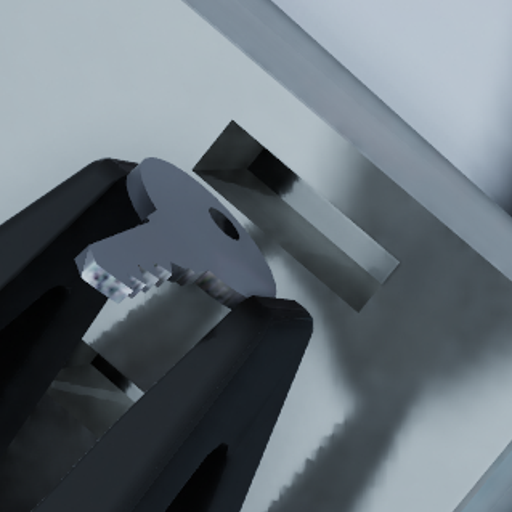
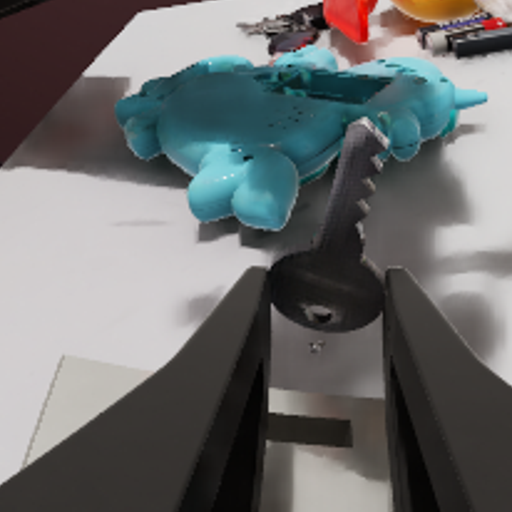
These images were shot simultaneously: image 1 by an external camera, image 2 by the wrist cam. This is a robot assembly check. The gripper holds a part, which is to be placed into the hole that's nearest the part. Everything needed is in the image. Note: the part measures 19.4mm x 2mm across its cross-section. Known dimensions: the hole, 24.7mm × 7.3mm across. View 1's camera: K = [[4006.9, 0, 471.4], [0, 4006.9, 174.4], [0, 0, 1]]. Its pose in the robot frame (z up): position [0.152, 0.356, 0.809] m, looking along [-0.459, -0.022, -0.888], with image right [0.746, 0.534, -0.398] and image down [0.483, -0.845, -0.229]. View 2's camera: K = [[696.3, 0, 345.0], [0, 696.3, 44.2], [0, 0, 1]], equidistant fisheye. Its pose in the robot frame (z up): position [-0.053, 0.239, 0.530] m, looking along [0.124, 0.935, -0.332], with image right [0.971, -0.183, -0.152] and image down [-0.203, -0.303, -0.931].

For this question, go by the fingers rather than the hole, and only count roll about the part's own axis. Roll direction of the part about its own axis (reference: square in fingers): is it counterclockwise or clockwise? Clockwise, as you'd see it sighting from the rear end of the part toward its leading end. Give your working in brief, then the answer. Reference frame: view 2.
Across its leading end, its midline runs from (285,318) to (346,332)
Square in the fingers, that would run from (284,321) to (346,329)
So it's rolled about 9° clockwise
So: clockwise

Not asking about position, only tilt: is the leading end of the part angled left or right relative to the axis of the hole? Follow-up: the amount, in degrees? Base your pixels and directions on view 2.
left, 1 degree

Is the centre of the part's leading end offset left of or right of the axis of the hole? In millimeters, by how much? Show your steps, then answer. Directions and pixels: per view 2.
Leading end at (315,325), hole at (289,428)
Gap along the axis ≈ 30.1 mm
Pushed straight in, it lands at (292,429)
Its miss has a component of 3.0 px right
Scale that way ≈ 5.15 px/mm
Offset = 3.0 / 5.15 = 0.6 mm
So: right, 0.6 mm

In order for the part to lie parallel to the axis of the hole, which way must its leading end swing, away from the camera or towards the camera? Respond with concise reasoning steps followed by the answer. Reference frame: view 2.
Leading end at (315,325)
30 mm back along its center line: (350,192)
If it were straight, that would be at (347,179)
The difference has a component of 11.4 px towards the camera
At about 3.69 px/mm, that's 11.4 / 3.69 = 3.1 mm
Its rear end leans asin(3.1 / 30) = 6° that way, so its leading end points away from the camera
So: towards

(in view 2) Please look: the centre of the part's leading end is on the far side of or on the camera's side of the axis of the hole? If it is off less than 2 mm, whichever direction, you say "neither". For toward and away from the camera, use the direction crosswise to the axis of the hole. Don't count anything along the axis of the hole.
neither

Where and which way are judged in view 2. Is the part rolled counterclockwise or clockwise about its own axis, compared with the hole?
clockwise

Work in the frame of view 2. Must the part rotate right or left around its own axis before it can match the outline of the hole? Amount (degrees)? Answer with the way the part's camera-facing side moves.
right, 9 degrees

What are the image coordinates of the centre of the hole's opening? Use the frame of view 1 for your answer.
(295,215)

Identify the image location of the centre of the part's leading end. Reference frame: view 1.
(230,226)

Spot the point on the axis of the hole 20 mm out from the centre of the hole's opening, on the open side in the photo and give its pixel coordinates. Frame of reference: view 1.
(251,219)

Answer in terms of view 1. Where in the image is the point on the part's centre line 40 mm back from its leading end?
(100,271)

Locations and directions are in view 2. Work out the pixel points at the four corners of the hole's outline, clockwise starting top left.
(228,407), (351,419), (352,448), (224,435)

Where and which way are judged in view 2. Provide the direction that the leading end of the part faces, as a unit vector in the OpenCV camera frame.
[-0.19, 0.87, 0.45]

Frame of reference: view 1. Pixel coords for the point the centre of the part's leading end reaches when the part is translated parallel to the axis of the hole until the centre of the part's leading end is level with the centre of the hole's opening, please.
(297,220)

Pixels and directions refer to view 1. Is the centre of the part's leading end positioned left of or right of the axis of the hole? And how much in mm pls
right, 0.3 mm
